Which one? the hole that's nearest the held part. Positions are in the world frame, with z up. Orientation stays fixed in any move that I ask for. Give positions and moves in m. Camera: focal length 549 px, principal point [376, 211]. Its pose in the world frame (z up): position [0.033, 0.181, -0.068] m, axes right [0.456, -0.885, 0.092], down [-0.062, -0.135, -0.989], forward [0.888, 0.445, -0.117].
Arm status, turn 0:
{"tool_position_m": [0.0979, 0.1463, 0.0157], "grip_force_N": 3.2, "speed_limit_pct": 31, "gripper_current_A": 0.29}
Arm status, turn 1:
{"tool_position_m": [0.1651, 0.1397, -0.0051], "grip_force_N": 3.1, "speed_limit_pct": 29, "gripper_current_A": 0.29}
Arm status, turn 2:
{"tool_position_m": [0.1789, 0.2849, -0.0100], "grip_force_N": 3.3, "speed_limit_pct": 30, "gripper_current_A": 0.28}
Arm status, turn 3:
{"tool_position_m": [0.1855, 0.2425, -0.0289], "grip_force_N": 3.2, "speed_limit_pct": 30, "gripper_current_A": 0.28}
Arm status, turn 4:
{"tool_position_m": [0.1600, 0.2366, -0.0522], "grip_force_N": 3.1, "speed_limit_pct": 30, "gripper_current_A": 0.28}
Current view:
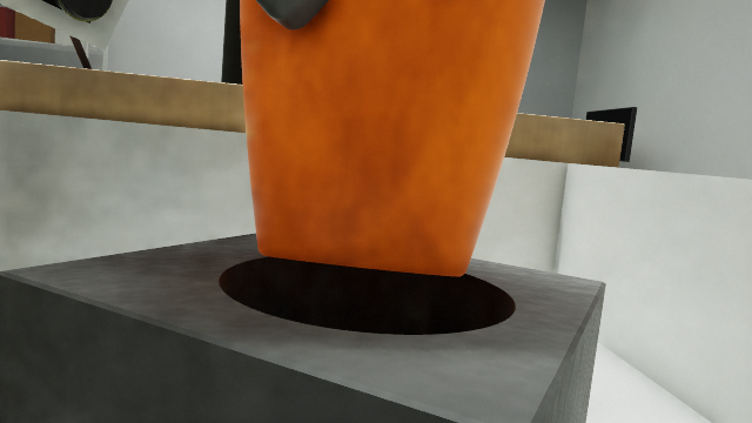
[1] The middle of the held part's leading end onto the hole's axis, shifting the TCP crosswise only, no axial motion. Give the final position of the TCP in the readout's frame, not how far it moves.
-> [0.1630, 0.2359, -0.0522]
